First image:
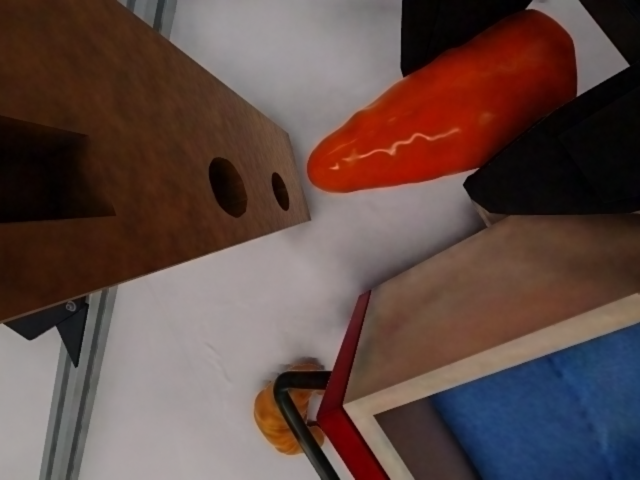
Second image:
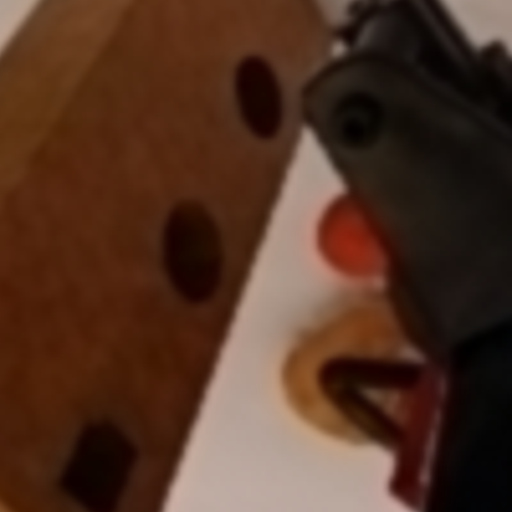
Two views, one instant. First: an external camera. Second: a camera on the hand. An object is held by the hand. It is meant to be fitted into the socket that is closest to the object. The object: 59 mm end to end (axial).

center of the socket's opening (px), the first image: (229, 187)
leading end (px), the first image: (308, 177)
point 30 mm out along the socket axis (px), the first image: (322, 157)
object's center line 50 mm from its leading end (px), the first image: (489, 102)
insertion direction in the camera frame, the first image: [-0.94, 0.23, 0.24]
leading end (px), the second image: (321, 247)
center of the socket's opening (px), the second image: (193, 251)
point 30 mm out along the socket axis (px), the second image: (338, 228)
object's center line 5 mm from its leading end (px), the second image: (345, 239)
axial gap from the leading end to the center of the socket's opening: 24.7 mm
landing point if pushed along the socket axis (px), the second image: (204, 266)
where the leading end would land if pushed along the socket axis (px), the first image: (233, 200)
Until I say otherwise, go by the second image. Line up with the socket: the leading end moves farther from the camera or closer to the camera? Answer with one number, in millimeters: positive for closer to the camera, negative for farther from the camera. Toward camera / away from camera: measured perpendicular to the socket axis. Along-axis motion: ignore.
2.8
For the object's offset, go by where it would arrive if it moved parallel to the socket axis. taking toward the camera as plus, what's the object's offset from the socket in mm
-2.8 mm
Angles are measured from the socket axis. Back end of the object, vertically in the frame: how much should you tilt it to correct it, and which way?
9°, down
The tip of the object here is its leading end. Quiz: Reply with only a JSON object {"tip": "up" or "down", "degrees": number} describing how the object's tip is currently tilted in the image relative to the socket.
{"tip": "down", "degrees": 9}
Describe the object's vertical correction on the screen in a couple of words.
Move it up
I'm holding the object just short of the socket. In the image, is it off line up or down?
down
